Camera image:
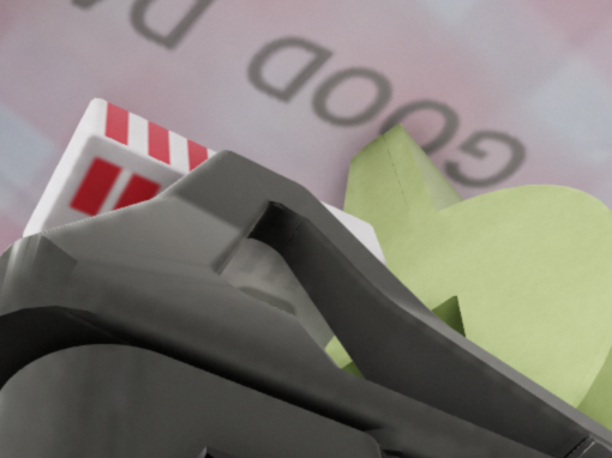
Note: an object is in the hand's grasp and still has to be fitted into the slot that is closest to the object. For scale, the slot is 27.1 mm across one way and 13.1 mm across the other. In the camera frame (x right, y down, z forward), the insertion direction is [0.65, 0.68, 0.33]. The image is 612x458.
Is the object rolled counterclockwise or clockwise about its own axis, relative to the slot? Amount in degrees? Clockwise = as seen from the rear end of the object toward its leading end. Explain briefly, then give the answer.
Across its leading end, its midline runs from (294, 361) to (382, 244)
Matched to the slot, that would run from (293, 359) to (383, 246)
So it's rolled about 2° counterclockwise
Answer: 2 deg counterclockwise

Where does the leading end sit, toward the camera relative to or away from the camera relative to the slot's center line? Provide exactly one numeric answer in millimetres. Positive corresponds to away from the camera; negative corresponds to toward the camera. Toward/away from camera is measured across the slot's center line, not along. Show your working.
Leading end at (336, 305), slot at (390, 360)
Gap along the axis ≈ 13.7 mm
Pushed straight in, it lands at (391, 363)
Its miss has a component of 2.2 px toward the camera
Scale that way ≈ 3.08 px/mm
Offset = 2.2 / 3.08 = 0.7 mm
Answer: -0.7

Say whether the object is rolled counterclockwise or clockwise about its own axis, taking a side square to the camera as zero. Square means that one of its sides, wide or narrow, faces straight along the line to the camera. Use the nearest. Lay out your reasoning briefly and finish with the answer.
Across its leading end, its midline runs from (294, 361) to (382, 244)
Square to the camera, that would run from (305, 380) to (367, 230)
So it's rolled about 30° clockwise
Answer: clockwise

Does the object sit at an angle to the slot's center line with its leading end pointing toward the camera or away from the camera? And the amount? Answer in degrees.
5 deg away

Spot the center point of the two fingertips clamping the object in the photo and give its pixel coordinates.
(220, 253)

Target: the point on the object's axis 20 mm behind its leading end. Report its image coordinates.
(222, 257)

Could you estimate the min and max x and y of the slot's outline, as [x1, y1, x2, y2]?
[323, 293, 466, 428]

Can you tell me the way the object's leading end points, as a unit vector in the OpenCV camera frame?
[0.85, 0.36, 0.38]

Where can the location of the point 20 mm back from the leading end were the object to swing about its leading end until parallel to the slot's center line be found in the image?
(250, 214)

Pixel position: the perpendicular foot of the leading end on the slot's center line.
(336, 303)
